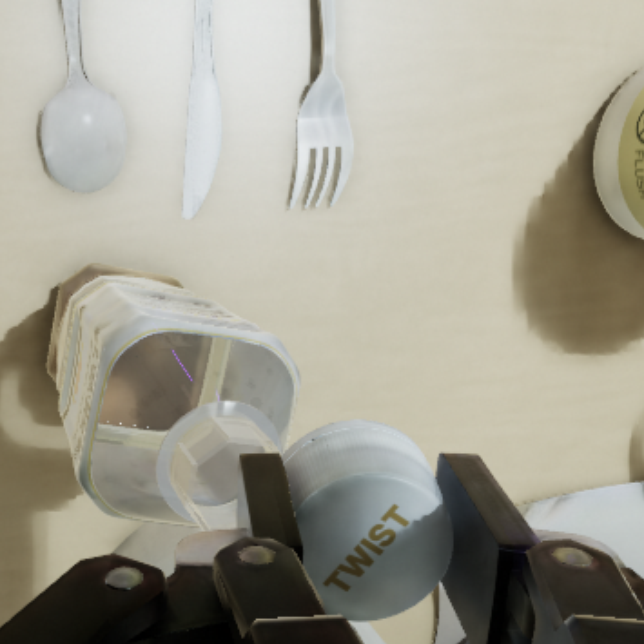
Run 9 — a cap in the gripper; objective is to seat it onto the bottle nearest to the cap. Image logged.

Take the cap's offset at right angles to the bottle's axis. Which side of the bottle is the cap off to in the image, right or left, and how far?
Right, 12 mm
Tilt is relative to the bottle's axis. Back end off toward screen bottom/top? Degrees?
Toward screen bottom, 6°
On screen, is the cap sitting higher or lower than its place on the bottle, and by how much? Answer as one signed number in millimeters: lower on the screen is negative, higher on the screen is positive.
+10 mm
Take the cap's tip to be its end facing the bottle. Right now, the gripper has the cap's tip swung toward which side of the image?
Right
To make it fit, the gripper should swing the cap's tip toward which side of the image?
Left
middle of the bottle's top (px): (241, 491)
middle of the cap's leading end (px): (347, 495)
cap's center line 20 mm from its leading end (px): (367, 545)
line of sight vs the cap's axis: 27°
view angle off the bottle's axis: 24°
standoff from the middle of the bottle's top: 34 mm
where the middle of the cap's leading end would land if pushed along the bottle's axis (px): (293, 446)
